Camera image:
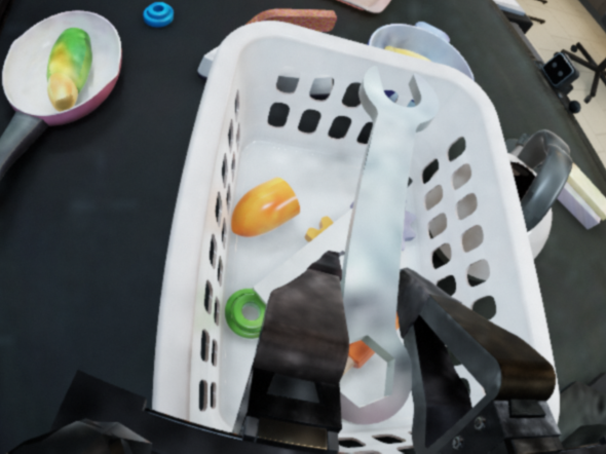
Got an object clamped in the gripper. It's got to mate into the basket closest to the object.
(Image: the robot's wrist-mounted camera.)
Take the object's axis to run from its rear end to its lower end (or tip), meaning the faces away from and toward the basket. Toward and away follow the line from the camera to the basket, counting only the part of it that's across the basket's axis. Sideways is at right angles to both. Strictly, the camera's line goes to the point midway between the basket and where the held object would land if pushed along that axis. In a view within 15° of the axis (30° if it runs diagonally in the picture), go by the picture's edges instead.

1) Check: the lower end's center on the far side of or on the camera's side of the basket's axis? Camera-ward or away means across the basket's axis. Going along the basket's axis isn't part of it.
camera's side

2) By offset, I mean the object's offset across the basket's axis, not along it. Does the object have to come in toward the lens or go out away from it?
out

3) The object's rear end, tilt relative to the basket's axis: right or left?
left

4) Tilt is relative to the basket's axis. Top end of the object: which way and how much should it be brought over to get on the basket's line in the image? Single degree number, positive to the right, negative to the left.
4°

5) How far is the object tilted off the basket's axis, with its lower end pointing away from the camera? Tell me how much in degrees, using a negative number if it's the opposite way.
-1

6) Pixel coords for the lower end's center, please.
(385, 209)

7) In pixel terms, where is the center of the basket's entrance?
(380, 225)

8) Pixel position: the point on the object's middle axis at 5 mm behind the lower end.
(389, 204)

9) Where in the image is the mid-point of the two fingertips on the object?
(368, 264)

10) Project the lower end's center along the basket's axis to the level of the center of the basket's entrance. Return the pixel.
(366, 229)

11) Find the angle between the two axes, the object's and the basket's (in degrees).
4 degrees
